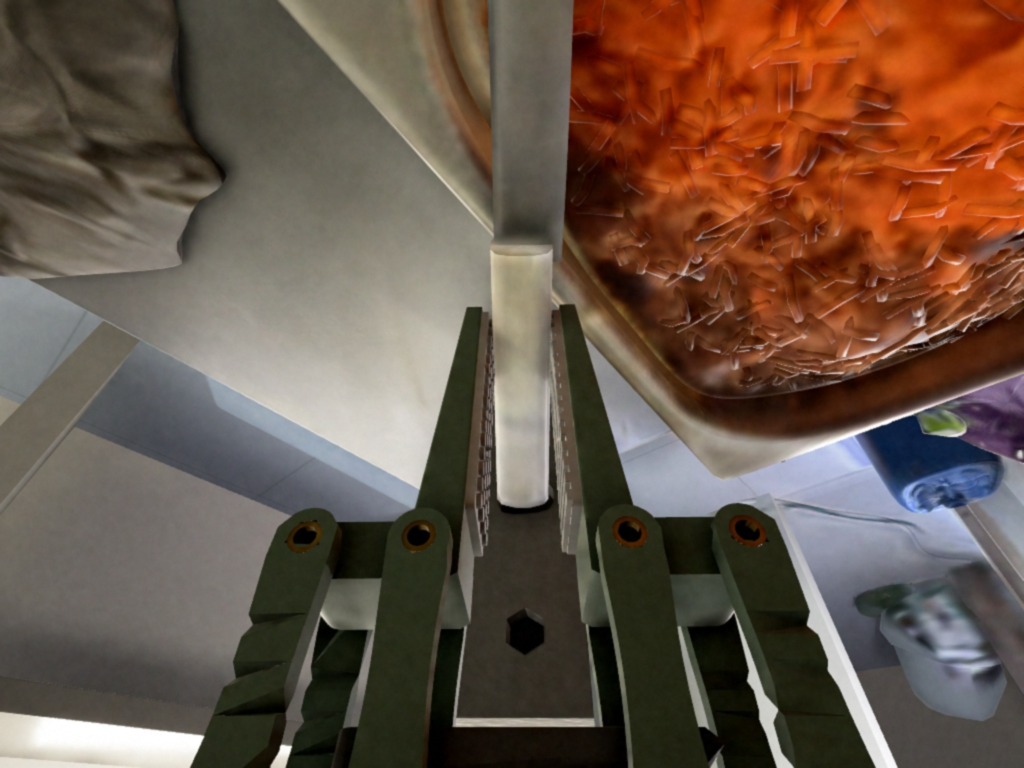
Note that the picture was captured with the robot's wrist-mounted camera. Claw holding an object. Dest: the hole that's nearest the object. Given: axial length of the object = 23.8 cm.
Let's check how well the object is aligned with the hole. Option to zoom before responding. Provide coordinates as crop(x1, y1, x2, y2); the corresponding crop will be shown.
crop(430, 400, 660, 630)
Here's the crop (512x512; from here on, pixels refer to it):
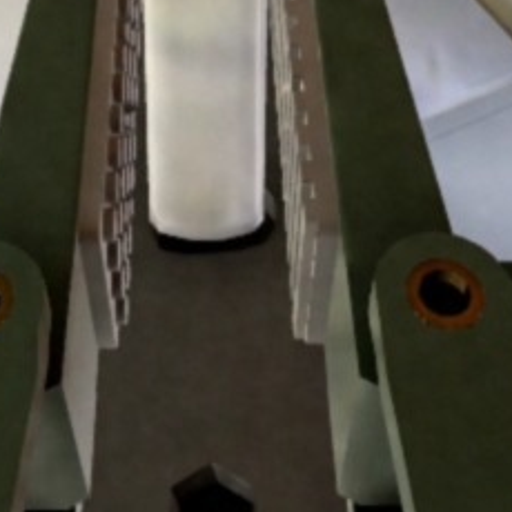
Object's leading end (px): (206, 224)
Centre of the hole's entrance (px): (212, 216)
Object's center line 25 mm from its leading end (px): (205, 145)
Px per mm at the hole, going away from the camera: 4.2
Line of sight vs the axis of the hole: 31 degrees
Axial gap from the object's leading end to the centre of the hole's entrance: 10.7 mm
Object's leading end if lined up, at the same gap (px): (206, 189)
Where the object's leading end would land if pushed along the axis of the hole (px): (212, 251)
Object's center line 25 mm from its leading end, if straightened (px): (189, 152)
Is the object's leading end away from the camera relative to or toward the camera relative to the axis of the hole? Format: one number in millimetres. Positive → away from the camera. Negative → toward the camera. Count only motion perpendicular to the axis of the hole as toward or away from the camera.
-7.8
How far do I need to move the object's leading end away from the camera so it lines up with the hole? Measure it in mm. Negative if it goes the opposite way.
7.8
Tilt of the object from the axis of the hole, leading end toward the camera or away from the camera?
Toward
